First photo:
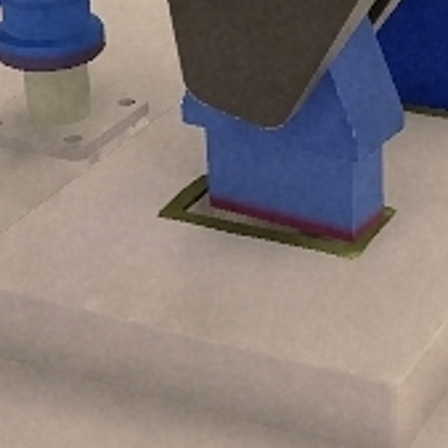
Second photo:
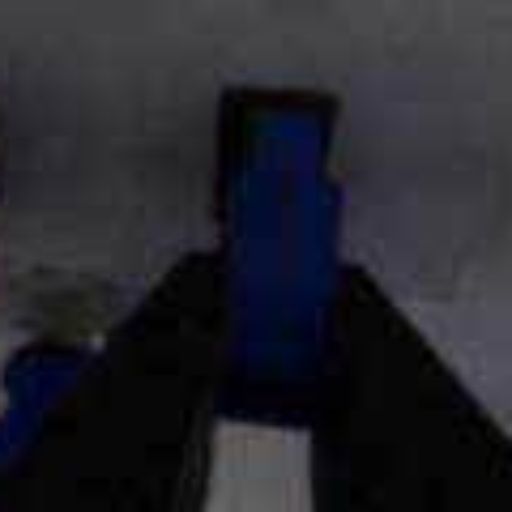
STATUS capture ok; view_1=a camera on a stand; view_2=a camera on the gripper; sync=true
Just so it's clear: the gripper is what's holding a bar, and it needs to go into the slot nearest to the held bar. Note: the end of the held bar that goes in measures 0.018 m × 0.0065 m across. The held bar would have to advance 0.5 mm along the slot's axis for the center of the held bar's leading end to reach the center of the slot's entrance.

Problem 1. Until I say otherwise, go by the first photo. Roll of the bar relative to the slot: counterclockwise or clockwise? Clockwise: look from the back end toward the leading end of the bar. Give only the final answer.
clockwise
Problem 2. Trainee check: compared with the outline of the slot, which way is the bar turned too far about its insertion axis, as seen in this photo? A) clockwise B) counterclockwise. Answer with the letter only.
A
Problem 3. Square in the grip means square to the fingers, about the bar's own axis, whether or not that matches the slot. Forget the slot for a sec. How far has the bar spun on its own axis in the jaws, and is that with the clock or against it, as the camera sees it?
6 degrees with the clock
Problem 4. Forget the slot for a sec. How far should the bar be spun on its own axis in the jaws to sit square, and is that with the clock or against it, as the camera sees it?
6 degrees against the clock
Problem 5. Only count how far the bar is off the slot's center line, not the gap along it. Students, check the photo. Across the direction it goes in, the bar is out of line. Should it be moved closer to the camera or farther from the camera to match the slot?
Farther
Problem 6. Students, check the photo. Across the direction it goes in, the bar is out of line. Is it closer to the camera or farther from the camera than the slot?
Closer
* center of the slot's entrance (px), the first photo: (274, 211)
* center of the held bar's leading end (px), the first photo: (296, 212)
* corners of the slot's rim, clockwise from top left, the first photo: (178, 210), (212, 181), (371, 213), (342, 244)
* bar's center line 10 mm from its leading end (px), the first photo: (292, 126)
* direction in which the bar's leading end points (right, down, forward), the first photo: [0.02, 0.90, 0.44]
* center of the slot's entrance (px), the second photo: (270, 165)
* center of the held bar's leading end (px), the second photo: (271, 154)
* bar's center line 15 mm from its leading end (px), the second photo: (267, 283)
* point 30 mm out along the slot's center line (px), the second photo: (263, 453)
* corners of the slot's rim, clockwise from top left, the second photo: (241, 102), (316, 108), (295, 220), (229, 215)
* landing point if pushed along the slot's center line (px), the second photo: (271, 150)
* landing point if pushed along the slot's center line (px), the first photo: (296, 216)
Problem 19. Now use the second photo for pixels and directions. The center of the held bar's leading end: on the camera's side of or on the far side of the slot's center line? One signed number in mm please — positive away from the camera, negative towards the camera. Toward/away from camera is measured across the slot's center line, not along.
-2.5
